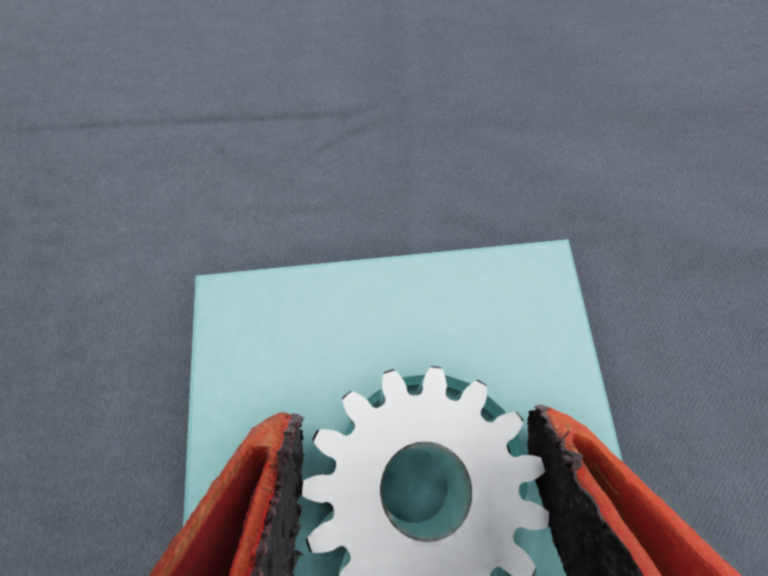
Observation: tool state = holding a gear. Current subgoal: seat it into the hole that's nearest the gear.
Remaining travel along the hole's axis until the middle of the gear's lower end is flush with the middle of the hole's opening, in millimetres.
Hard to tell from nearly end-on: roughly 0 to 9 mm. A side view would settle it.
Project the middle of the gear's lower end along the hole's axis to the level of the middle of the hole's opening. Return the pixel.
(413, 484)
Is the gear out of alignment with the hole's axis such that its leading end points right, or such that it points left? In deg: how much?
Left, 4 degrees
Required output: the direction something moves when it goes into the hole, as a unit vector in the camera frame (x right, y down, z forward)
[0.04, 0.34, 0.94]
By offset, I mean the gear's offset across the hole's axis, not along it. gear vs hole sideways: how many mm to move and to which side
4.4 mm, right
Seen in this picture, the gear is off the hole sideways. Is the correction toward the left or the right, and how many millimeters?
Toward the right, 4.4 mm
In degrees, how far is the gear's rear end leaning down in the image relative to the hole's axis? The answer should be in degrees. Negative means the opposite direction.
-1
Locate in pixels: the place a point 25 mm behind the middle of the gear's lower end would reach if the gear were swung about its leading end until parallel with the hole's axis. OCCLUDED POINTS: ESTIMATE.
(416, 492)
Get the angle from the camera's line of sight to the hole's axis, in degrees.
3 degrees
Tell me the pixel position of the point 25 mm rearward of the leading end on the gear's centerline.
(425, 489)
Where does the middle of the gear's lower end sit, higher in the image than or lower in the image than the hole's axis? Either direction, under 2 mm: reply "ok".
Lower
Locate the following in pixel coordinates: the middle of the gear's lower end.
(413, 484)
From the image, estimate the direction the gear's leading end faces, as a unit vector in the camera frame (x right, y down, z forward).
[-0.03, 0.35, 0.94]
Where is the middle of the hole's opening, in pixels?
(432, 467)
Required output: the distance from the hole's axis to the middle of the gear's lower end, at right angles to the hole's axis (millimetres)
5.5 mm
